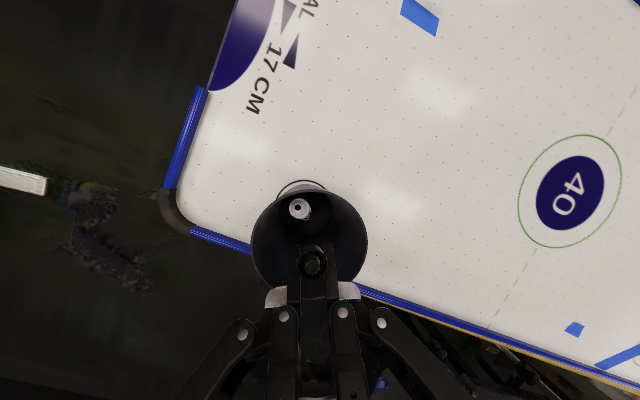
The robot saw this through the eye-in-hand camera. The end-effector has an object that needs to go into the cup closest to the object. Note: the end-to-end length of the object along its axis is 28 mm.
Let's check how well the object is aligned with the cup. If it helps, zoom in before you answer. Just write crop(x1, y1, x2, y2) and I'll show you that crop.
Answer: crop(220, 140, 420, 340)
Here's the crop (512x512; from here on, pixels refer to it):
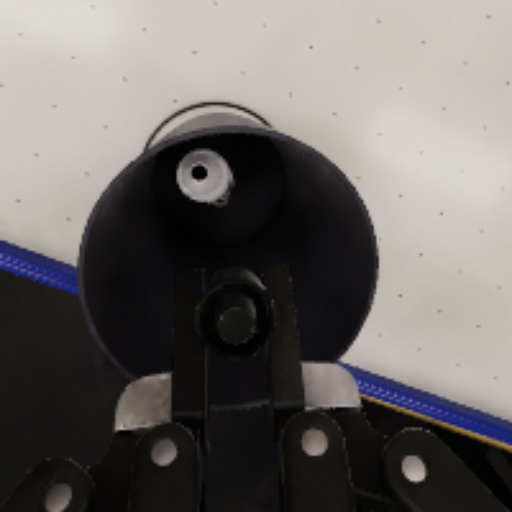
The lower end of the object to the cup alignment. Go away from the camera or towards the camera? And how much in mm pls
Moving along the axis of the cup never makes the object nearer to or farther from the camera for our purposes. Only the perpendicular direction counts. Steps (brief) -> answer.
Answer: Leading end at (233, 295), cup at (232, 276)
Gap along the axis ≈ 10.7 mm
Pushed straight in, it lands at (231, 278)
Its miss has a component of 2.6 px away from the camera
Scale that way ≈ 3.2 px/mm
Offset = 2.6 / 3.2 = 0.8 mm
Final answer: towards, 0.8 mm
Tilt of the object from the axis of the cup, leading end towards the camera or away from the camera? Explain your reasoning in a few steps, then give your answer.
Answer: If it were straight, the object would be seen about 26° from end-on
It's seen about 13° from end-on
Its tail end leans 26 - 13 = 13° towards the camera, so its leading end points away from the camera
Final answer: away
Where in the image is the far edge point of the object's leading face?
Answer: (237, 324)
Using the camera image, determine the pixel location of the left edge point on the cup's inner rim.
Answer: (85, 297)
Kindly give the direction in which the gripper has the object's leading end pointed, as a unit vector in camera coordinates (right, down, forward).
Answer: [-0.06, 0.03, 1.00]
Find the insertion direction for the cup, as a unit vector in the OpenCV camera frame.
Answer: [-0.10, -0.19, 0.98]
